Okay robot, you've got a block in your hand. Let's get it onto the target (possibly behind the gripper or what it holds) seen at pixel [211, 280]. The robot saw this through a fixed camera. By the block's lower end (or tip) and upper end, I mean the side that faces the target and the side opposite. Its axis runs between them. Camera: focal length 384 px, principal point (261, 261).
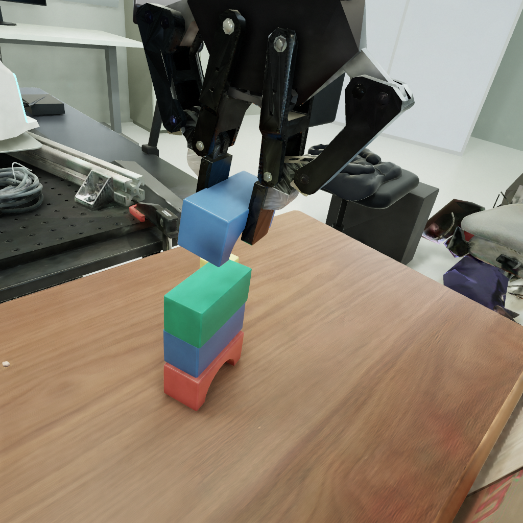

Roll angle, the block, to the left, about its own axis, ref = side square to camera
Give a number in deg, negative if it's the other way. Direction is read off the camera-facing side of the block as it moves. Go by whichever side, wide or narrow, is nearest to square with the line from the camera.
+27
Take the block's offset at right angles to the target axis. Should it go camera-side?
Yes.
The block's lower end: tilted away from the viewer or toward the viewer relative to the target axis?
Away
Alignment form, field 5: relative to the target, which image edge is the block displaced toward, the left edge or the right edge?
Right edge
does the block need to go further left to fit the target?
yes
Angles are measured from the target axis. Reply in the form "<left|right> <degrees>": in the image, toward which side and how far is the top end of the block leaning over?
right 6
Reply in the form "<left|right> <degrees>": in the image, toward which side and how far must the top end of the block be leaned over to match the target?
left 6
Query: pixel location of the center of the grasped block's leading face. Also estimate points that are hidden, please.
(227, 235)
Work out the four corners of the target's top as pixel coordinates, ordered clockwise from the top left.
(162, 295), (218, 254), (253, 268), (202, 314)
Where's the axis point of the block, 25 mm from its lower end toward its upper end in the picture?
(235, 199)
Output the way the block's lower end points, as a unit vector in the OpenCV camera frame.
[-0.23, 0.78, 0.58]
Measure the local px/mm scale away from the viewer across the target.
0.9
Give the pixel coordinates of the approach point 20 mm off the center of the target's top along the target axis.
(212, 254)
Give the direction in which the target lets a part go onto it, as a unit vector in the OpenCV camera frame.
[-0.13, 0.84, 0.53]
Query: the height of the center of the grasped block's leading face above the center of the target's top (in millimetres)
32.3 mm
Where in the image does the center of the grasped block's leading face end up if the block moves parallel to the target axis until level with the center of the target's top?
(223, 278)
